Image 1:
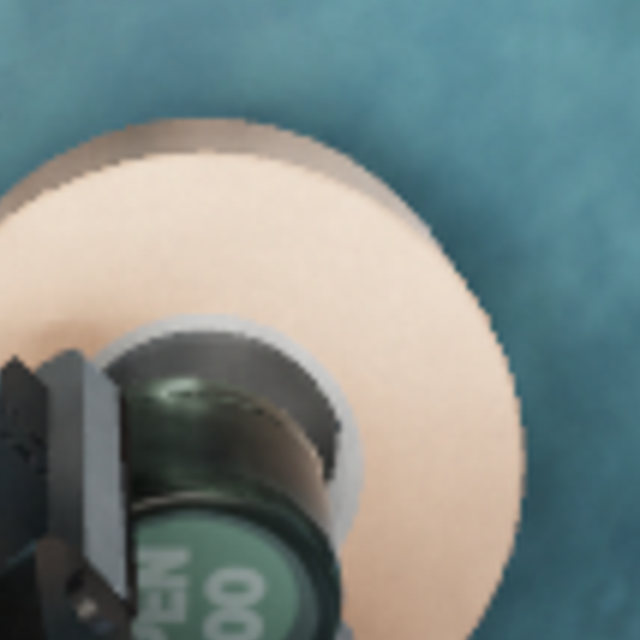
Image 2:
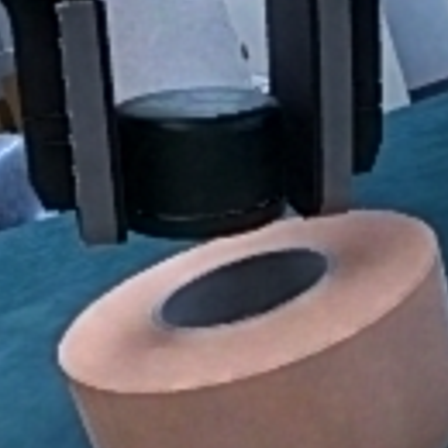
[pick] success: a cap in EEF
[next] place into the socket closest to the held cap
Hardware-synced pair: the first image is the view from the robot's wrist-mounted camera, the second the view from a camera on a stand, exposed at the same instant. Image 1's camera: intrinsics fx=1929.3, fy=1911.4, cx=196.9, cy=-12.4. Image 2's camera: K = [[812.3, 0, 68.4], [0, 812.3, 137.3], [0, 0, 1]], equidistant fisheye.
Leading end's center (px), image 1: (178, 502)
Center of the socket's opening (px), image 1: (203, 469)
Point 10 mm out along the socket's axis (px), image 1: (205, 499)
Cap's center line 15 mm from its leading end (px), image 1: (186, 595)
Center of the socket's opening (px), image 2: (243, 285)
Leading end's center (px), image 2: (200, 210)
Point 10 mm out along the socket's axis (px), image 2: (227, 234)
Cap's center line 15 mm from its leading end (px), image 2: (195, 124)
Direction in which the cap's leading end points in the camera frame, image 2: [0.10, 0.97, 0.23]
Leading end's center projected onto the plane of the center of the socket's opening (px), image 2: (228, 293)
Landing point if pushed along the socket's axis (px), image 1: (178, 453)

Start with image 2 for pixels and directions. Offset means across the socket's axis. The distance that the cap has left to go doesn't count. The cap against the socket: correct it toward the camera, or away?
away

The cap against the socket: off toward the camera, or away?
toward the camera

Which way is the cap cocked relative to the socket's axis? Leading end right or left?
Left

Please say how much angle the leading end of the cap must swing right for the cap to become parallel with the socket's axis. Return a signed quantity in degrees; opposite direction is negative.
15

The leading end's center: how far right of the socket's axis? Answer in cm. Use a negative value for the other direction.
-0.30

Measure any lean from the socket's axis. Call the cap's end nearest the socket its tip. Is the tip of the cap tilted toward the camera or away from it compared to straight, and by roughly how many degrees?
Away from the camera, 6°

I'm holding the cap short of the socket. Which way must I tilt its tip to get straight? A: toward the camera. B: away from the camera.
A

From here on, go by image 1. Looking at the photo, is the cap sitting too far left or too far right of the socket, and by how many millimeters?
Too far left, 2.8 mm

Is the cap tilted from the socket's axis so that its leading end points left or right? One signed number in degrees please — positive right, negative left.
-2
